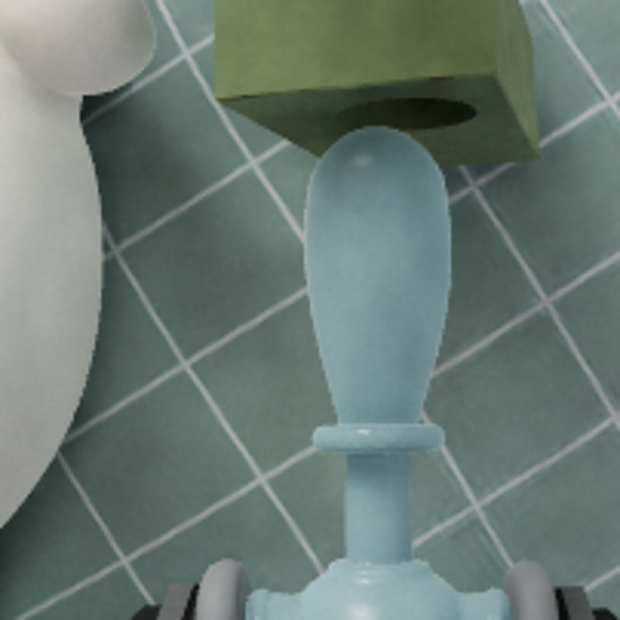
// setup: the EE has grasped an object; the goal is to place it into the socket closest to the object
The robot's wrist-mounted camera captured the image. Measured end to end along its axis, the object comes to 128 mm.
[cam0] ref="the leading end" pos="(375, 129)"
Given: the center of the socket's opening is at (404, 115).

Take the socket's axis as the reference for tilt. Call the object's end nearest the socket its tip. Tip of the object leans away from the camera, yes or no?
Yes

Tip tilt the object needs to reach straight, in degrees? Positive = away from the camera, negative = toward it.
-7°

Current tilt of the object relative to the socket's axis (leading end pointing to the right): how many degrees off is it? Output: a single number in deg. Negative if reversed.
1

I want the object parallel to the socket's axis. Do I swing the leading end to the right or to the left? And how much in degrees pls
1° left

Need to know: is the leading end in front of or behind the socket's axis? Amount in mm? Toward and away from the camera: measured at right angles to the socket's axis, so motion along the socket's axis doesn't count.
Unclear from this view: probably between 5.0 mm behind and 18.0 mm behind. A closer look or another angle would help.
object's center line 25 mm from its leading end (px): (376, 241)
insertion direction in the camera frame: [-0.02, -1.00, 0.03]
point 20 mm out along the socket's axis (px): (407, 209)
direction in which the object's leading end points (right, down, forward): [0.01, -0.99, 0.14]
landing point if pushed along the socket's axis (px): (375, 123)
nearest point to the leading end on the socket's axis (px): (404, 121)
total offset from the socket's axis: 9.4 mm
